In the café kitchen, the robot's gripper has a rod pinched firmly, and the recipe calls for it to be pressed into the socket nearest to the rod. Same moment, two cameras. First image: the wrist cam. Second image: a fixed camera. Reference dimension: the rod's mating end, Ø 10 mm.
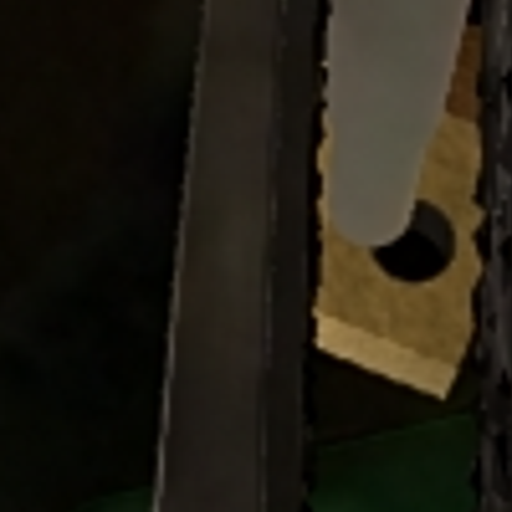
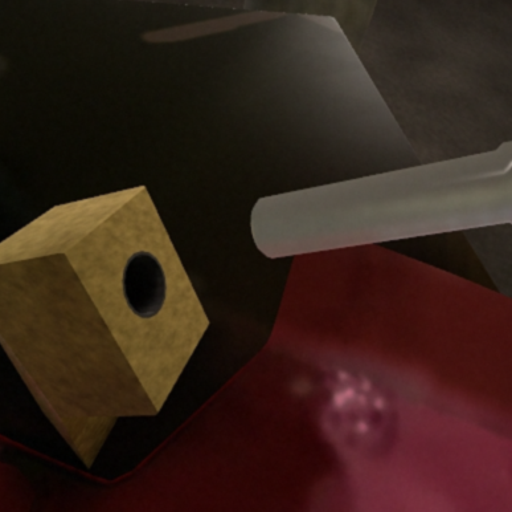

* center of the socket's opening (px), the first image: (412, 241)
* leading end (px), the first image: (369, 208)
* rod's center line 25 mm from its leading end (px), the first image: (378, 143)
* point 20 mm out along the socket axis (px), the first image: (422, 199)
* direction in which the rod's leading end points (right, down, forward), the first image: [-0.12, 0.30, 0.95]
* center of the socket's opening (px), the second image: (145, 284)
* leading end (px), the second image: (261, 228)
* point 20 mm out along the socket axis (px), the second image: (248, 269)
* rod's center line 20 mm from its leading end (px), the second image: (383, 207)
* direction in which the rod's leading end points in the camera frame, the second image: [-0.92, 0.16, 0.35]
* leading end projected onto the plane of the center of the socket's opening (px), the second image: (150, 248)
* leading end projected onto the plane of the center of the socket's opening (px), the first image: (363, 254)

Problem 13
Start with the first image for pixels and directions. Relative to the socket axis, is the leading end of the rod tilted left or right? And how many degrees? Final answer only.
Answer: 0 degrees

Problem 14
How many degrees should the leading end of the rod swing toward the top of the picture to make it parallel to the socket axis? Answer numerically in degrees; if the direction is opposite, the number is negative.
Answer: 0

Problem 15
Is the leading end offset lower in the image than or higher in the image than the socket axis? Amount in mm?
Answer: lower, 2.0 mm

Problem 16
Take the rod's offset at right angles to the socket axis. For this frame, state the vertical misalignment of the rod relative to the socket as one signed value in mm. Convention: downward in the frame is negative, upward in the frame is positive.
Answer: -2.0 mm
